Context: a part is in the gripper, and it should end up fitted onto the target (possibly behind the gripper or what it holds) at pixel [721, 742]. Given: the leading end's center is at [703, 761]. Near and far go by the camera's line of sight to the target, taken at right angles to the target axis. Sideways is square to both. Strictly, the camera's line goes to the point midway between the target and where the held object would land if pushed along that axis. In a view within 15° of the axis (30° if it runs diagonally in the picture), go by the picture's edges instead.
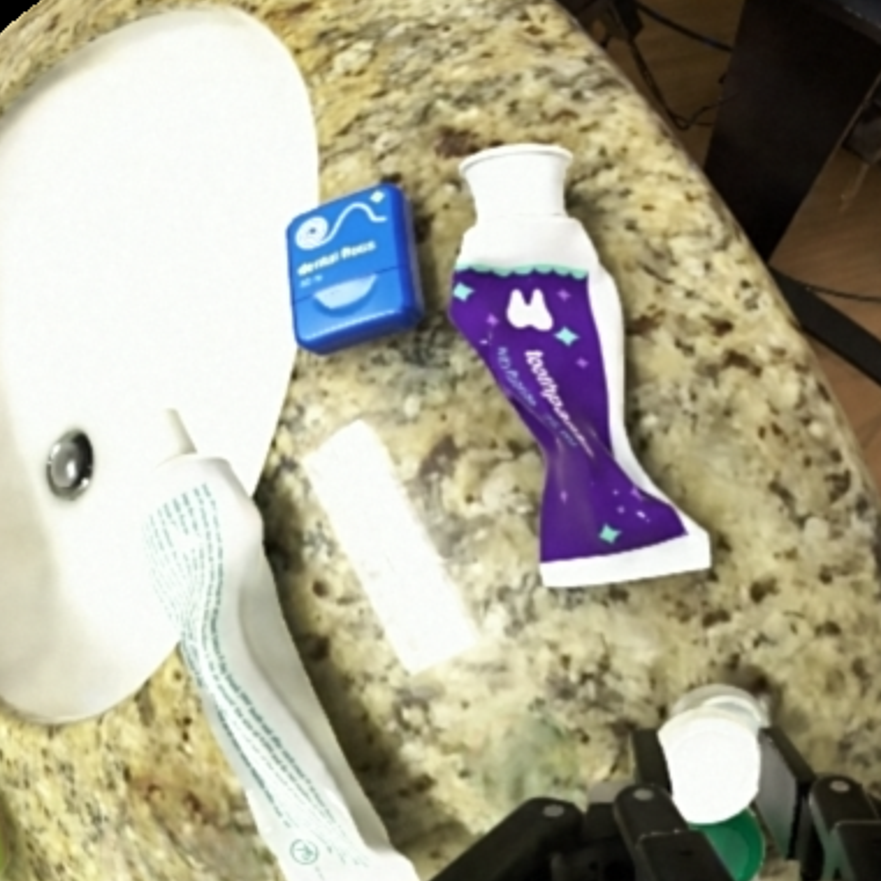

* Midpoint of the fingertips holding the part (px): [704, 758]
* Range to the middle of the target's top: 18.2 cm
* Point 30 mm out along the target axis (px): [740, 781]
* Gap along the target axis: 8 mm
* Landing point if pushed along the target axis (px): [700, 752]
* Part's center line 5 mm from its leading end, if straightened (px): [706, 768]
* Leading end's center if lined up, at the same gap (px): [725, 751]
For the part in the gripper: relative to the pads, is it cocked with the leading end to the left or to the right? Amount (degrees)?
0 degrees
